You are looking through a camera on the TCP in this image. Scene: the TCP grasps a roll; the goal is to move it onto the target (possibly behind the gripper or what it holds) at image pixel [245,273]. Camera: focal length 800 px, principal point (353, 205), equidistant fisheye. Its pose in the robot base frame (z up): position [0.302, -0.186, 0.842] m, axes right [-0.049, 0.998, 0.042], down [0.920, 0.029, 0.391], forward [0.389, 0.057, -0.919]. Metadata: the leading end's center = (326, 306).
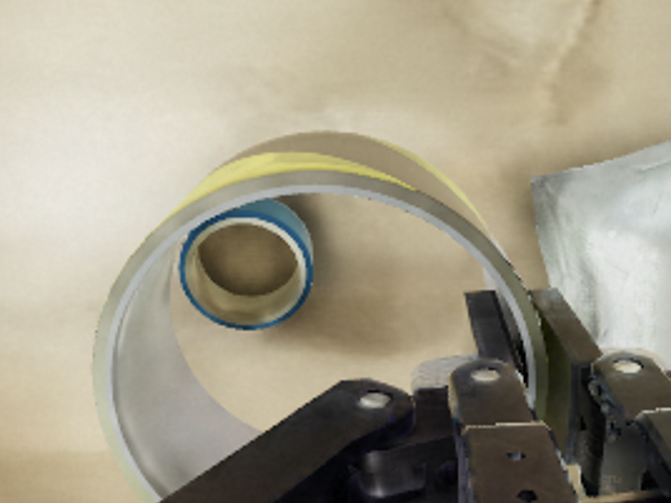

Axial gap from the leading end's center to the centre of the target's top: 9.9 mm
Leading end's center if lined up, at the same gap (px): (242, 292)
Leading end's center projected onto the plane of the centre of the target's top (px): (326, 287)
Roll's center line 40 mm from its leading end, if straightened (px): (329, 405)
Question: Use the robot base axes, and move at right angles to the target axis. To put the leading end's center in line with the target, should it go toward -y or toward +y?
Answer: -y
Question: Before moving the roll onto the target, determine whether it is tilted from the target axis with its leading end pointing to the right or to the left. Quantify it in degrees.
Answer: Right, 4°
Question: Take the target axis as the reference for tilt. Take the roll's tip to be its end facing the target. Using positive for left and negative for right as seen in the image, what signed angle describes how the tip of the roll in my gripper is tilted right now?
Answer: -4°
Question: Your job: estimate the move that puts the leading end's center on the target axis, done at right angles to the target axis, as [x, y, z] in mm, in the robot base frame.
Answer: [-3.4, -20.8, 0.0]
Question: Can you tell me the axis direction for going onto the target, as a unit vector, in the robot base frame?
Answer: [0.00, 0.00, -1.00]
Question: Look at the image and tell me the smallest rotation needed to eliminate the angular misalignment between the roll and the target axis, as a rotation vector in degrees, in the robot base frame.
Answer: [-3, 11, 0]
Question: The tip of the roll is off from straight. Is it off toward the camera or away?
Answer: away
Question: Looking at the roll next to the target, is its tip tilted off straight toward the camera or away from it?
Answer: Its tip is tilted off away from the camera.
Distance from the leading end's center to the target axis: 21.1 mm
